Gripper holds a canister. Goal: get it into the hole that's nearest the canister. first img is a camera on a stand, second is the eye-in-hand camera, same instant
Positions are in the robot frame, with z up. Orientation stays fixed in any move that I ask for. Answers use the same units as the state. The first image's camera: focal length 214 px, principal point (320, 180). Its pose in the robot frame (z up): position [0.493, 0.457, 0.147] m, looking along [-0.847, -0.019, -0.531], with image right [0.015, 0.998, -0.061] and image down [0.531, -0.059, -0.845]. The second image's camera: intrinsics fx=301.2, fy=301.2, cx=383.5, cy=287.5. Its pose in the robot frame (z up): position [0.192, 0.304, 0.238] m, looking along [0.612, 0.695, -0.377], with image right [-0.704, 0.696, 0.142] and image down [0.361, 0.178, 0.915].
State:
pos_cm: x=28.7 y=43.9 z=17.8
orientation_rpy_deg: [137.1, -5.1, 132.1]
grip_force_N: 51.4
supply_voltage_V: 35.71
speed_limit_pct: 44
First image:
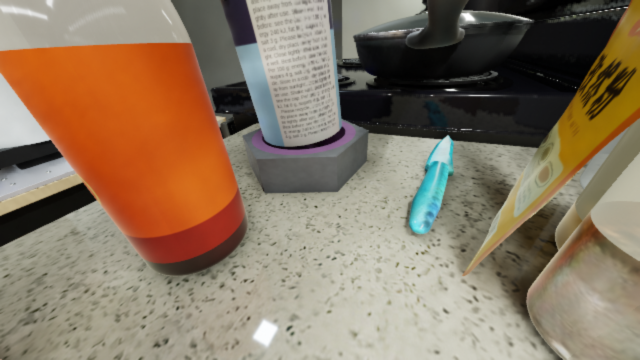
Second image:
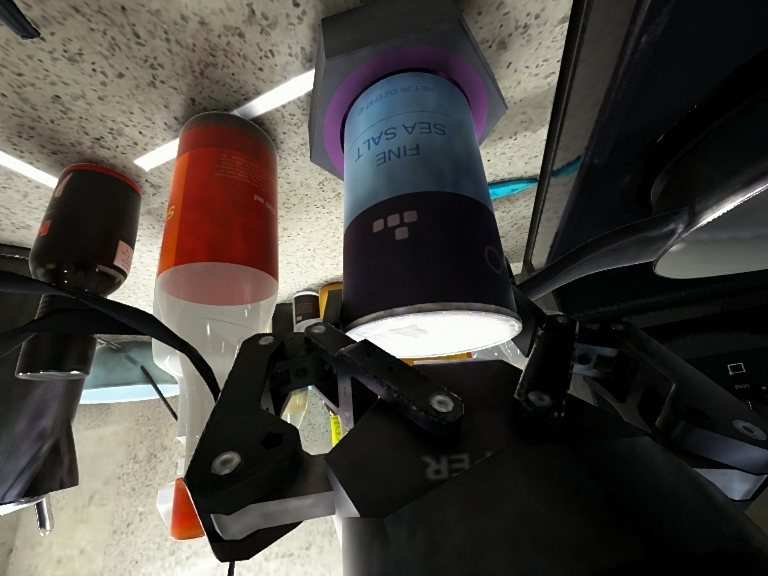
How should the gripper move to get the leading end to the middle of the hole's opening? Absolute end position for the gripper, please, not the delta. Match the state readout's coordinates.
x=28.9 y=44.0 z=17.4
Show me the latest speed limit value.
44%
